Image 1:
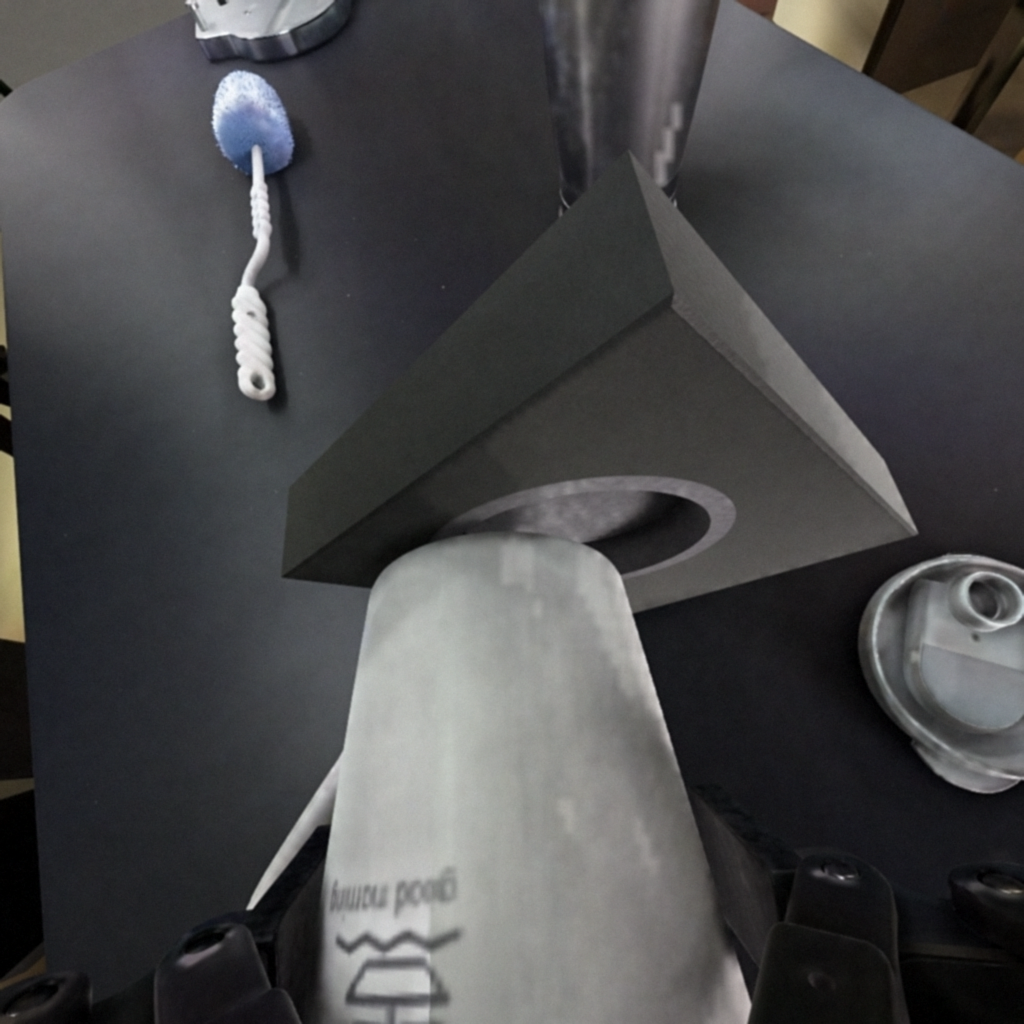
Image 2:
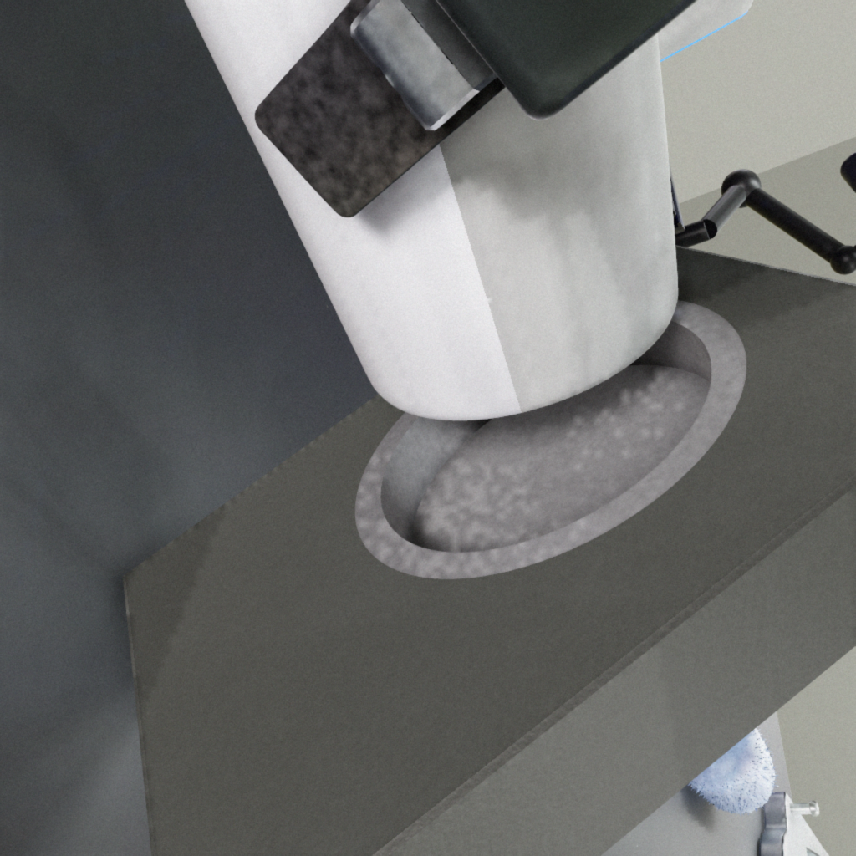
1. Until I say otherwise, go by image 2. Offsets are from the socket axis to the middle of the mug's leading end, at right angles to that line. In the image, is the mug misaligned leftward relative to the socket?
No
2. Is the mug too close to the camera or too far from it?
Too far
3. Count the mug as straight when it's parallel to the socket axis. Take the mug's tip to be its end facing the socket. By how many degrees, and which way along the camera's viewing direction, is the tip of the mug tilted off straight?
4.9° away from the camera
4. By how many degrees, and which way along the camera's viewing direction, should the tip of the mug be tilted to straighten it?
4.9° toward the camera
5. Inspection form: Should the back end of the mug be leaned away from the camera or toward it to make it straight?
The back end should be leaned 4.9° away from the camera.
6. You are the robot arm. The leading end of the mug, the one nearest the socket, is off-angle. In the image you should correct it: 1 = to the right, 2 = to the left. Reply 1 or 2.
1
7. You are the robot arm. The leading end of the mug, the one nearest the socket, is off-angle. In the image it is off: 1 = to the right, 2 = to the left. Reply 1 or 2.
2
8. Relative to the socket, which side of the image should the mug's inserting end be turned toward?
Right
